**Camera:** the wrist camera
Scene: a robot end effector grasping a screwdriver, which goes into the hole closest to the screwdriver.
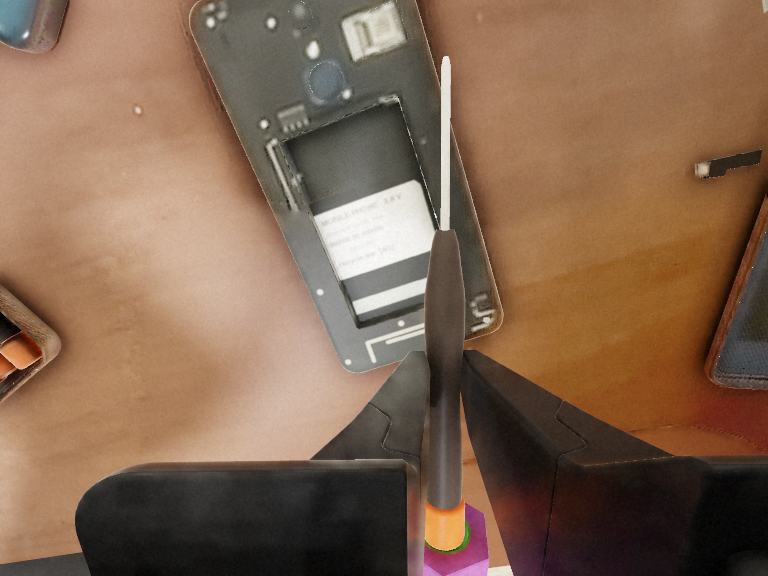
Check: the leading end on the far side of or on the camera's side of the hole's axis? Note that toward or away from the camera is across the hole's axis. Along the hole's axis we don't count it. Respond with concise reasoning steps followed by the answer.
Leading end at (443, 535), hole at (443, 528)
Gap along the axis ≈ 2.1 mm
Pushed straight in, it lands at (442, 541)
Its miss has a component of 12.9 px towards the camera
Scale that way ≈ 3.11 px/mm
Offset = 12.9 / 3.11 = 4.1 mm
Final answer: camera's side
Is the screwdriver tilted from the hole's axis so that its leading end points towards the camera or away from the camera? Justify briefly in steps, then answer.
Leading end at (443, 535)
50 mm back along its center line: (444, 367)
If it were straight, that would be at (460, 380)
The difference has a component of 13.5 px away from the camera
At about 2.13 px/mm, that's 13.5 / 2.13 = 6.3 mm
Its tail end leans asin(6.3 / 50) = 7° that way, so its leading end points towards the camera
Final answer: towards
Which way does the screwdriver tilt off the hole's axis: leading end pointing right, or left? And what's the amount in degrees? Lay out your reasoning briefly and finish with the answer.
Leading end at (443, 535)
50 mm back along its center line: (444, 367)
If it were straight, that would be at (460, 380)
The difference has a component of 18.2 px left
At about 4.16 px/mm, that's 18.2 / 4.16 = 4.4 mm
Its tail end leans asin(4.4 / 50) = 5° that way, so its leading end points right
Final answer: right, 5°
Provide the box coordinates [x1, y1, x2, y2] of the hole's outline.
[418, 507, 468, 551]
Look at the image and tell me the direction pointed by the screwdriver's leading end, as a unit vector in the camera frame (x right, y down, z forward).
[0.03, 0.98, 0.20]
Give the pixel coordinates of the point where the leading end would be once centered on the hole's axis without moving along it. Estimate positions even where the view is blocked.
(443, 523)
